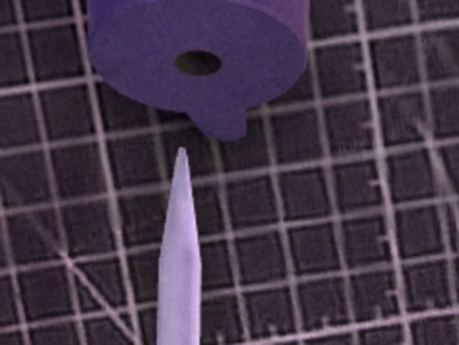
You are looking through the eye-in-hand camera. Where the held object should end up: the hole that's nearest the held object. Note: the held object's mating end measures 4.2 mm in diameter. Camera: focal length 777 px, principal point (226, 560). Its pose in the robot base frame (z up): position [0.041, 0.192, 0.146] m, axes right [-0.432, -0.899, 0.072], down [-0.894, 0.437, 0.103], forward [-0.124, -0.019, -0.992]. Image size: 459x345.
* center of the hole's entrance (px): (198, 63)
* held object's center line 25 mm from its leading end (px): (179, 303)
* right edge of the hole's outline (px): (221, 64)
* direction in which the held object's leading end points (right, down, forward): [0.01, -0.99, 0.15]
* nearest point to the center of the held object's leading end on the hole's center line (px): (198, 138)
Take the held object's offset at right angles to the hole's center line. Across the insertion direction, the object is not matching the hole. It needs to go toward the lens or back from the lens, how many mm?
Toward the lens, 4.1 mm.
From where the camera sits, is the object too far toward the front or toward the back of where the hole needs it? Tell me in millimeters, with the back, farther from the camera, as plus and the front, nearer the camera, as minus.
+4.1 mm
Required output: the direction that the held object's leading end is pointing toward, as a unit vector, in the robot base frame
[0.86, -0.44, -0.25]
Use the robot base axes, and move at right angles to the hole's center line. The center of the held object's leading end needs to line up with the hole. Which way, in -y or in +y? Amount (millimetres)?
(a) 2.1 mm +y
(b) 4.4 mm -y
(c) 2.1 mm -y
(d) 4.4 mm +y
c
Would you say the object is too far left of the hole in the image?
Yes
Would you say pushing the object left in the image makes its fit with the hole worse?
Yes
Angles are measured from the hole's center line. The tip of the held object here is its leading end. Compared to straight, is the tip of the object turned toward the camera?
No
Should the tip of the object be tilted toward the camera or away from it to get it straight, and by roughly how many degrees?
Toward the camera, 14°
